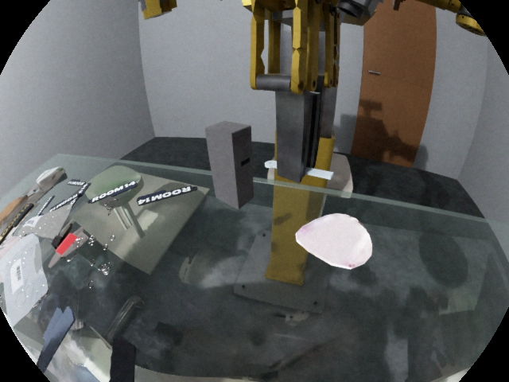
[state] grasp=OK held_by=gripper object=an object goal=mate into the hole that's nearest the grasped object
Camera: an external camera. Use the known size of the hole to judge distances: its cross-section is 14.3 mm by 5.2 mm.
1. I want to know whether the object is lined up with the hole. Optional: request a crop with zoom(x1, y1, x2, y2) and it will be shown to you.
zoom(210, 100, 310, 200)
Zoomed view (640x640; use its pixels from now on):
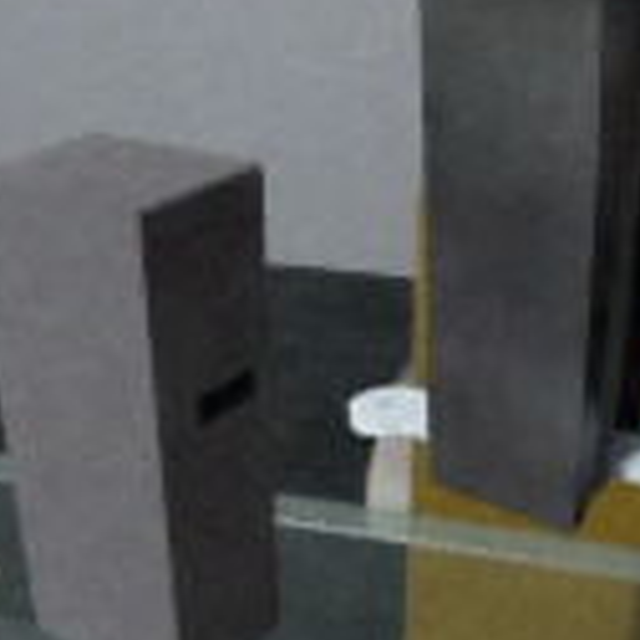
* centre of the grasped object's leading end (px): [357, 405]
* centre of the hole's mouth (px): [227, 396]
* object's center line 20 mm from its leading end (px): [470, 425]
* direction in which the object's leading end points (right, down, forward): [-0.77, -0.22, 0.59]
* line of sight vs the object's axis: 55°
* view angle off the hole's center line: 53°
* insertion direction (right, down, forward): [-0.79, -0.34, 0.51]
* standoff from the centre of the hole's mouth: 26 mm
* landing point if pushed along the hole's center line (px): [226, 361]
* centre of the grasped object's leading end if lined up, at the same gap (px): [356, 441]

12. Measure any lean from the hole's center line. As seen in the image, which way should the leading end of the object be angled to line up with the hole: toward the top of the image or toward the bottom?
top

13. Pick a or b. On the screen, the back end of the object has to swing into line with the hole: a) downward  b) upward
a

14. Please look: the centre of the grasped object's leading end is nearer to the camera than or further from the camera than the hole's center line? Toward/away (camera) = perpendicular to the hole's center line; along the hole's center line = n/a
nearer

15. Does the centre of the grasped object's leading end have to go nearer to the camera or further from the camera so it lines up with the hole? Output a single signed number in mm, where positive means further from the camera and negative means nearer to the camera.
+3

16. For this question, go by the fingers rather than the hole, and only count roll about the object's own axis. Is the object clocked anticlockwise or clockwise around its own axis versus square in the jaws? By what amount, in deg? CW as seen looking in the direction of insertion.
Can't tell exactly from this view: probably between 9° clockwise and 20° anticlockwise. I'd look again from closer, or from another side.

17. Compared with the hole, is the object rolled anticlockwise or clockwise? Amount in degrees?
Can't tell exactly from this view: probably between 22° clockwise and 7° anticlockwise. A closer look or another angle would help.

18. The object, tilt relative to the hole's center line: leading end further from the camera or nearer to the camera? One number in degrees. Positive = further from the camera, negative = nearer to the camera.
+5
